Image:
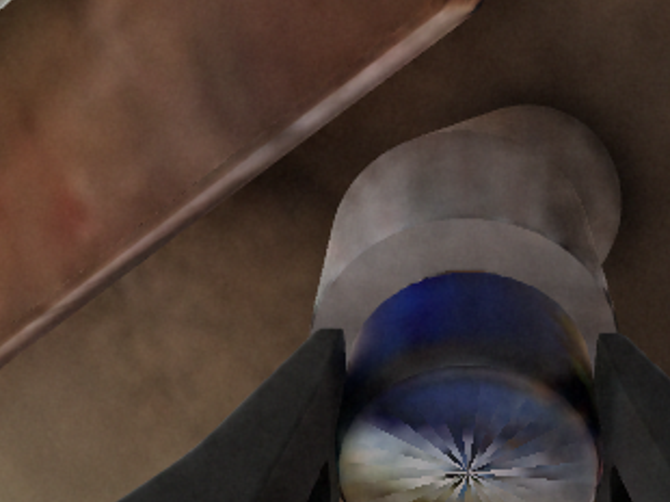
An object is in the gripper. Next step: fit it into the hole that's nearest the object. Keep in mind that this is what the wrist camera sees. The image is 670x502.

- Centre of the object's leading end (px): (469, 377)
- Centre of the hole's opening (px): (464, 356)
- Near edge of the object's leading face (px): (465, 271)
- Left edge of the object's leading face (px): (347, 379)
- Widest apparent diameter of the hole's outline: 196 px
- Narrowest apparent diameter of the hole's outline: 166 px
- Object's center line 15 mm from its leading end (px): (469, 465)
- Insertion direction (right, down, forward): [-0.02, -0.34, 0.94]
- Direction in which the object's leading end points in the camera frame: [0.00, -0.36, 0.93]
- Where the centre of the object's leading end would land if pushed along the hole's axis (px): (464, 257)
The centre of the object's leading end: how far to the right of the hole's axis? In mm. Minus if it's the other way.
0.6
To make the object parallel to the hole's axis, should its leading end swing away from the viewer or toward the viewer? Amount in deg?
Away, 1°
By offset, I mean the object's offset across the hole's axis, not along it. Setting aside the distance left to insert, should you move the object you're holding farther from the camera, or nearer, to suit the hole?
Farther
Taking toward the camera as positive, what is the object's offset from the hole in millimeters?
17.6 mm
